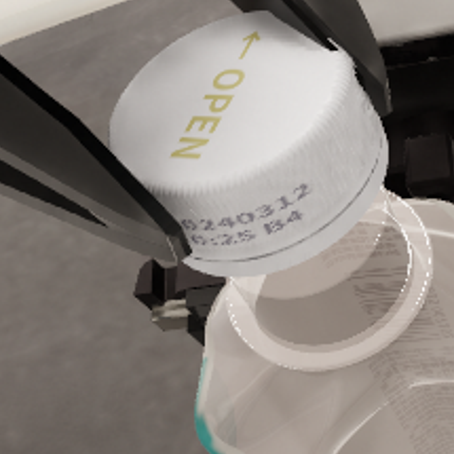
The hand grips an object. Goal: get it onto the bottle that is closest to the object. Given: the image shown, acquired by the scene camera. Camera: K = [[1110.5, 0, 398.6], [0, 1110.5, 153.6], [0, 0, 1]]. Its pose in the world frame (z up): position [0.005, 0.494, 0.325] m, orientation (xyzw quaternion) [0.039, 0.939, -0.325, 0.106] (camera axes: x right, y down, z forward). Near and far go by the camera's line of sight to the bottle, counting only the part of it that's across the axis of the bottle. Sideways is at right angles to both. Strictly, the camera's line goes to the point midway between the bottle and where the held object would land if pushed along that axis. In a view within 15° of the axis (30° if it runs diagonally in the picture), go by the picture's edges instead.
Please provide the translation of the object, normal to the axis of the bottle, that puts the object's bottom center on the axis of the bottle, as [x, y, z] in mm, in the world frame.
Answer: [1.4, -4.4, 0.0]
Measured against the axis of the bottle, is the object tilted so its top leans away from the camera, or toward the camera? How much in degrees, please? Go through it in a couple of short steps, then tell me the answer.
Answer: If it were straight, the object would be seen about 41° from end-on
It's seen about 48° from end-on
Its top leans 48 - 41 = 7° away from the camera, so its bottom points toward the camera
Answer: away, 7 degrees
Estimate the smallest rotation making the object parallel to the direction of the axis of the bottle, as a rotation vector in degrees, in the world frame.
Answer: [-5, -3, 0]
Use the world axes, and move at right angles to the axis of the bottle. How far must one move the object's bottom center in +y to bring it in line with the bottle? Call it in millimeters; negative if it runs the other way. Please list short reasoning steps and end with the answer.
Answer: Move right ≈ 0.7 mm, along [-0.90, -0.43, 0.00]
Move away from the camera ≈ 4.6 mm, along [0.43, -0.90, 0.00]
y: 0.7 × -0.43 + 4.6 × -0.9 = -4.4 mm
Answer: -4.4
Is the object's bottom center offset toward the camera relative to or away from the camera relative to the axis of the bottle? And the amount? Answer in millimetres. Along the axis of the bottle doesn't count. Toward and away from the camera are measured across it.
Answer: toward, 4.6 mm
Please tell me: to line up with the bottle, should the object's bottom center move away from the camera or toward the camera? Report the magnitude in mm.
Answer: away, 4.6 mm
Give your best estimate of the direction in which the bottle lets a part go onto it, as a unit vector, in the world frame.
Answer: [0.00, 0.00, -1.00]
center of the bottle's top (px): (300, 219)
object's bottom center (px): (272, 179)
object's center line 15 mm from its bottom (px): (224, 93)
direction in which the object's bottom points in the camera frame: [0.28, 0.66, 0.69]
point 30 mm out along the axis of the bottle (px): (223, 74)
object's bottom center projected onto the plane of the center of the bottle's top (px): (308, 245)
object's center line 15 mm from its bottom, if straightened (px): (231, 101)
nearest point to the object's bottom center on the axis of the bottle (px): (264, 152)
